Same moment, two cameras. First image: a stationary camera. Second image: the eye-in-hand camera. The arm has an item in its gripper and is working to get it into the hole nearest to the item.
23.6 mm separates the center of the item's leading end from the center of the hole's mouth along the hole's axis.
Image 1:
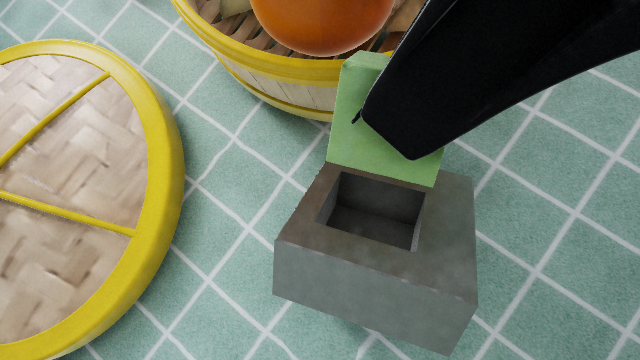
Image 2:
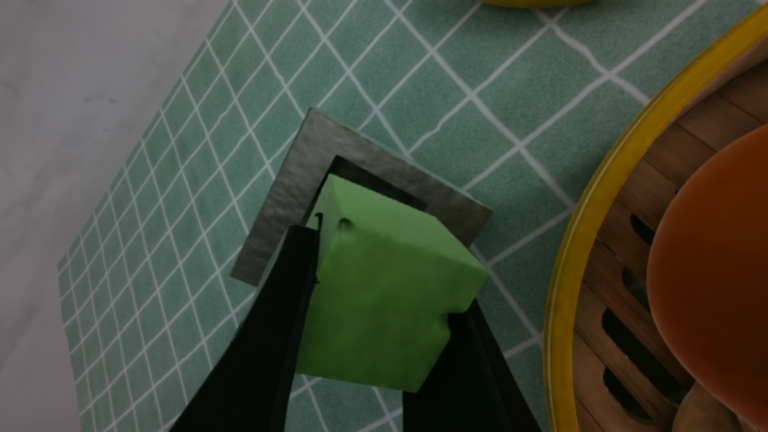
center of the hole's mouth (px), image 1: x=374, y=206
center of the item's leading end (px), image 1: x=382, y=156
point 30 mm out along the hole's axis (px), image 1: x=390, y=139
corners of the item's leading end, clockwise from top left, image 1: x=344, y=131, x=430, y=150, x=433, y=188, x=324, y=163
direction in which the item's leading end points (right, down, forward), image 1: [-0.14, 0.88, 0.45]
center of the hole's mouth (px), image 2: x=359, y=225
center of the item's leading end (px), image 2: x=360, y=248
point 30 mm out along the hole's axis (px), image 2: x=364, y=263
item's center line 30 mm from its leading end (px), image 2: x=386, y=316
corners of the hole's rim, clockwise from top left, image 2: x=335, y=153, x=429, y=204, x=379, y=286, x=287, y=246
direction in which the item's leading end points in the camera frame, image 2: [-0.24, -0.37, 0.90]
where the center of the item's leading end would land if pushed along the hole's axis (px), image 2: x=357, y=221
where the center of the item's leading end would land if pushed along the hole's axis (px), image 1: x=370, y=207
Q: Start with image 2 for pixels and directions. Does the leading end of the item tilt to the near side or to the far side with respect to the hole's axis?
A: near side
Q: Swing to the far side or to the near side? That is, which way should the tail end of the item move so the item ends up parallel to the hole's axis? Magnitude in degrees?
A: near side, 4 degrees
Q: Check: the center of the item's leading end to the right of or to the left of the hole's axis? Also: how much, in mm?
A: left, 0.6 mm
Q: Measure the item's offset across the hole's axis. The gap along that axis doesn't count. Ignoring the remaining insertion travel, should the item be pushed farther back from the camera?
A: Yes.
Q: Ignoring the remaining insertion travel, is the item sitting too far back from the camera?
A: No.
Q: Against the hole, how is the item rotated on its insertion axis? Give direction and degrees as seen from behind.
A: Anticlockwise 4°
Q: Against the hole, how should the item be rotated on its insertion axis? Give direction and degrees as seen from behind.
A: Clockwise 4°
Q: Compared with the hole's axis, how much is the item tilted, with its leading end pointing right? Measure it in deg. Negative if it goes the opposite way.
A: -7
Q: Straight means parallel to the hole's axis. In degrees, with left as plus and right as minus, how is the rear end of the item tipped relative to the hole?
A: -7°
